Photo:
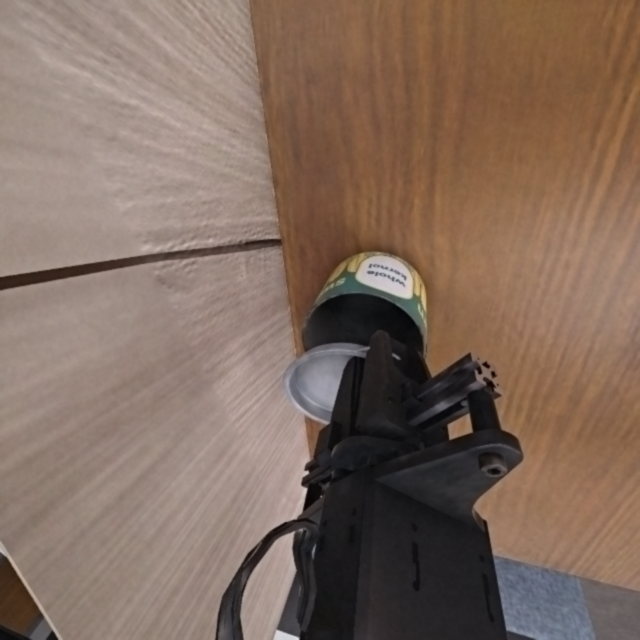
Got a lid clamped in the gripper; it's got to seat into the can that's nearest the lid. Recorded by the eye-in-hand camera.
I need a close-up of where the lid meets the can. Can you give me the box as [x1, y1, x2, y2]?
[260, 240, 480, 460]
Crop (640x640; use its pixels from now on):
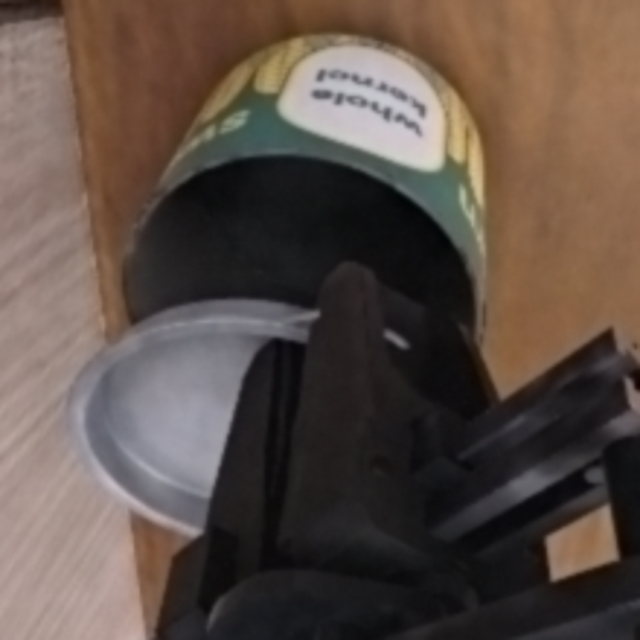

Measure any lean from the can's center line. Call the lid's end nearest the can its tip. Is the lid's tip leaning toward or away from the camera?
It's leaning toward the camera.

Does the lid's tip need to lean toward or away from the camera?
It needs to lean away from the camera.

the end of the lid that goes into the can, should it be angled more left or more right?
right

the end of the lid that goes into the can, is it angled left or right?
left

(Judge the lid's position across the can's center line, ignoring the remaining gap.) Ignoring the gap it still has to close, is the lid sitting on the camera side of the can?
No
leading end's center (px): (255, 412)
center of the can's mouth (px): (294, 309)
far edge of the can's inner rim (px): (259, 430)
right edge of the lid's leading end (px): (417, 444)
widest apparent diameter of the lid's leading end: 329 px
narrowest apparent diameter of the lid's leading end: 203 px
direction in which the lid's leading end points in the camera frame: [0.16, -0.66, 0.74]
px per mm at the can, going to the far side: 4.4
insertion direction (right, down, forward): [0.27, -0.52, 0.81]
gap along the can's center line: 0.0091 m
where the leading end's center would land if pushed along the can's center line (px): (265, 380)
